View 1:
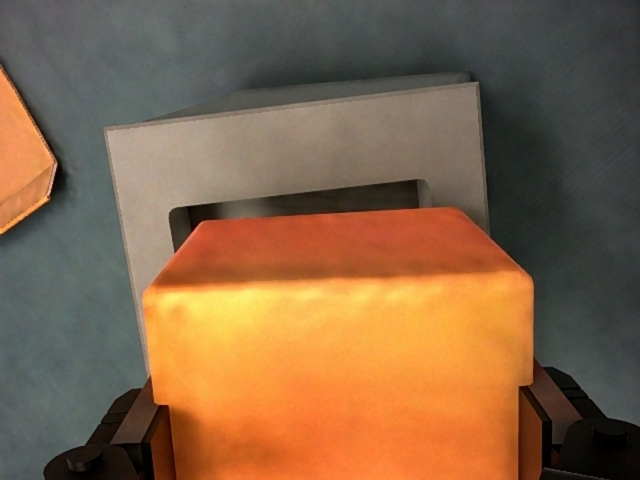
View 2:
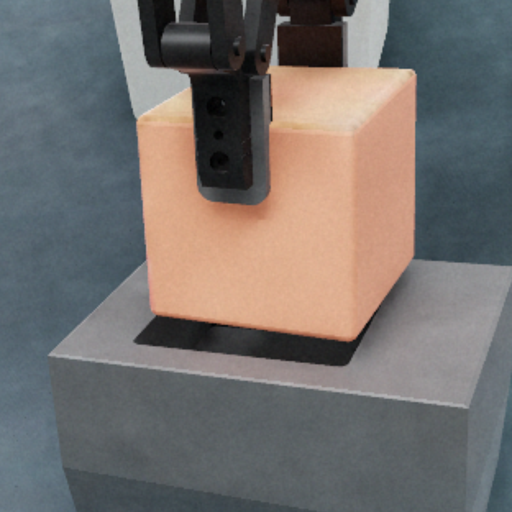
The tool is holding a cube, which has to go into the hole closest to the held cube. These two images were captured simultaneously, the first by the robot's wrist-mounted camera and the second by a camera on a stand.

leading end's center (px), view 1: [336, 334]
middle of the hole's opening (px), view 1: [313, 316]
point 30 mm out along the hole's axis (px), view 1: [312, 354]
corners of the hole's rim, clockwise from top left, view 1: [167, 208], [430, 177], [451, 417], [205, 445]
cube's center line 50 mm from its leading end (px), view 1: [342, 417]
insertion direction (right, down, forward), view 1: [0.00, -0.20, 0.98]
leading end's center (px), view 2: [285, 286]
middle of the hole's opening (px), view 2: [268, 307]
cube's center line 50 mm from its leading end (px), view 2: [281, 143]
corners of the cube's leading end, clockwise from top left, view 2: [149, 316], [232, 239], [414, 258], [353, 345]
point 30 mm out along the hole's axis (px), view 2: [264, 223]
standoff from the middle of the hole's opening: 6 mm
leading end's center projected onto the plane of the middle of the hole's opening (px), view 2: [286, 301]
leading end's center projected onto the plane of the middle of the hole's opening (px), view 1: [336, 328]
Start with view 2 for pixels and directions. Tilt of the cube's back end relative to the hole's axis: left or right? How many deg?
right, 1°
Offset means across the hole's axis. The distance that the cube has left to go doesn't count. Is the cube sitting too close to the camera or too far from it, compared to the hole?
Too far
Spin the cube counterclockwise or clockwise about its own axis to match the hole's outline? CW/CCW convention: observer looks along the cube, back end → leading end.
counterclockwise
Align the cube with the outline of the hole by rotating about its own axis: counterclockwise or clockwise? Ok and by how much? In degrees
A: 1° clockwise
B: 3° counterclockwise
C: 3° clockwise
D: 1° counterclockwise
B
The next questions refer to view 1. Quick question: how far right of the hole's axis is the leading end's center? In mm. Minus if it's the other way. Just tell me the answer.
6
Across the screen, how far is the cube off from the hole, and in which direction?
6 mm to the right
